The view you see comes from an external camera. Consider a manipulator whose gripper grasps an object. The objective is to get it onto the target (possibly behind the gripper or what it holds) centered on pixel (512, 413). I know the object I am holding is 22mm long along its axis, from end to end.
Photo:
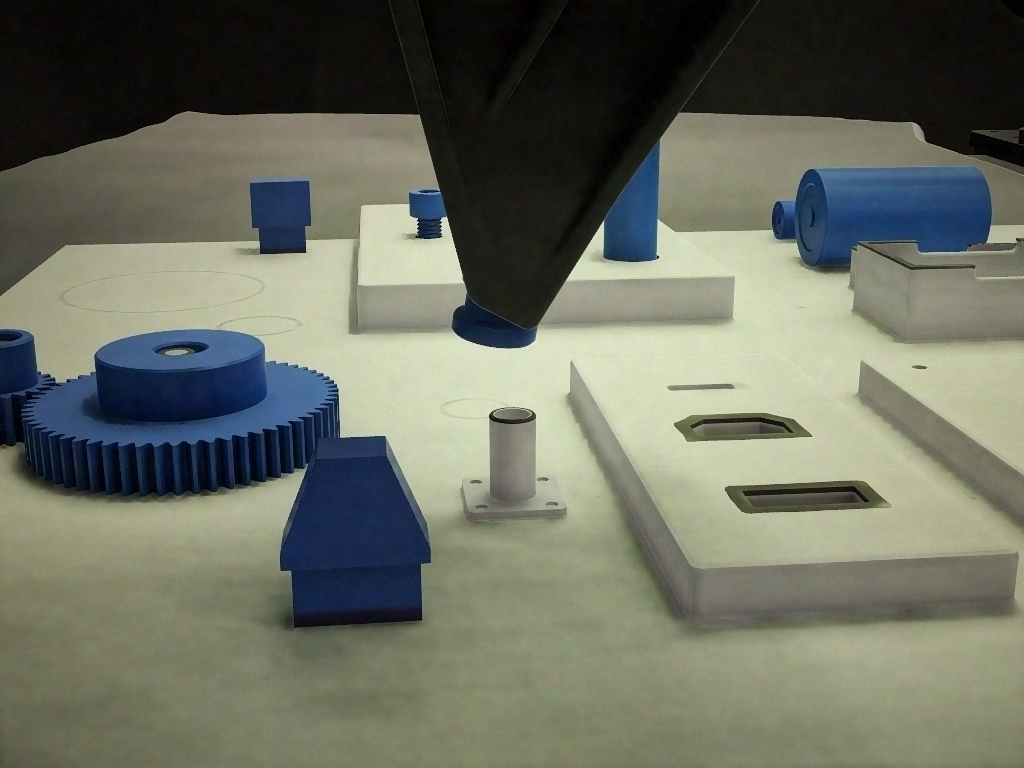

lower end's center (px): [493, 334]
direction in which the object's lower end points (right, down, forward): [-0.15, 0.93, 0.34]
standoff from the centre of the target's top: 14.8 mm
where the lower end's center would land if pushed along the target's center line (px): [493, 416]
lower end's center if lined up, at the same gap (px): [512, 332]
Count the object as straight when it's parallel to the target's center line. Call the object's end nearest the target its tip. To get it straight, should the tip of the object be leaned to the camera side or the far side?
Lean it 3.8° to the camera side.
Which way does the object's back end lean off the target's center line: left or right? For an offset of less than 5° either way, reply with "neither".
right
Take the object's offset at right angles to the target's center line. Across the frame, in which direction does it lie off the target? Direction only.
left
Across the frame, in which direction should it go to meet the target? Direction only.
right
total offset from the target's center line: 3.8 mm
